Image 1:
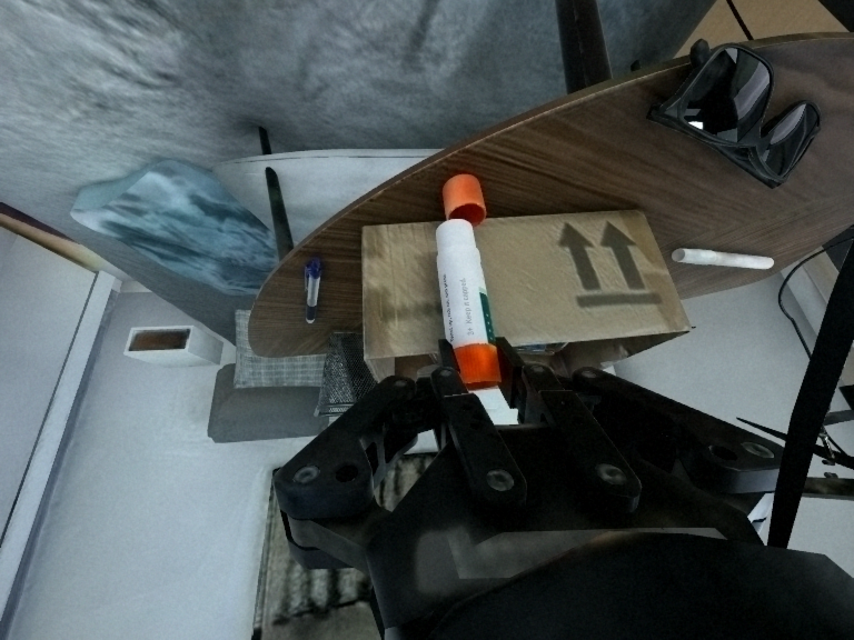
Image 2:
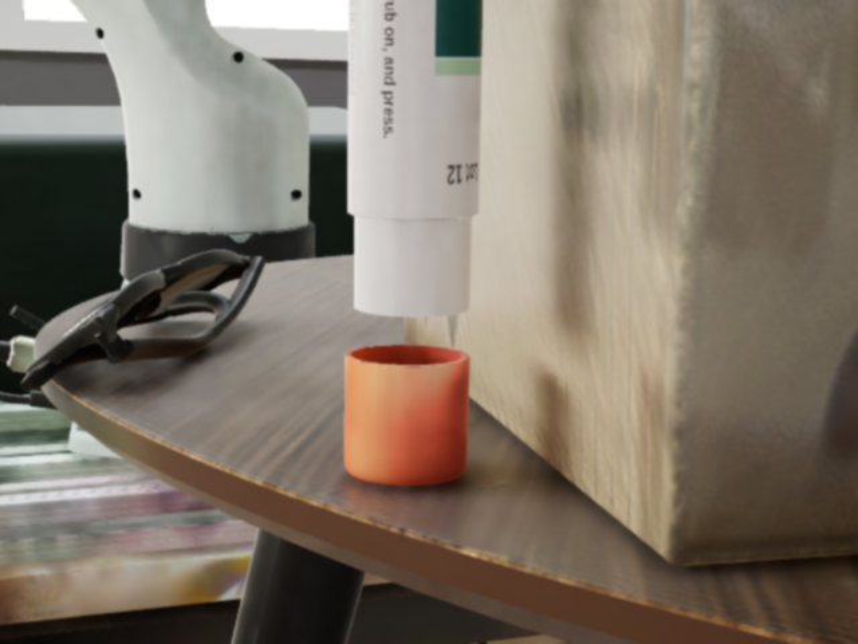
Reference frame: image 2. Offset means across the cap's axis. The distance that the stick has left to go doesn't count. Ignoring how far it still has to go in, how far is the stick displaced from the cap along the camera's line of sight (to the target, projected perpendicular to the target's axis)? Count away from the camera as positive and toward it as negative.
-10.0 mm

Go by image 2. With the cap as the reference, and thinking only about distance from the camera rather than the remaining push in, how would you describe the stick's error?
Closer to the camera than the target

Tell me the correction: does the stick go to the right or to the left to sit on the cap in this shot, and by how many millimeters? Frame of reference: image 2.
To the left, 0.8 millimeters

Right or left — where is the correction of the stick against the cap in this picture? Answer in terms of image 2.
Left

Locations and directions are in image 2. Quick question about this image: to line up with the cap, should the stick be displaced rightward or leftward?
It should be displaced leftward.
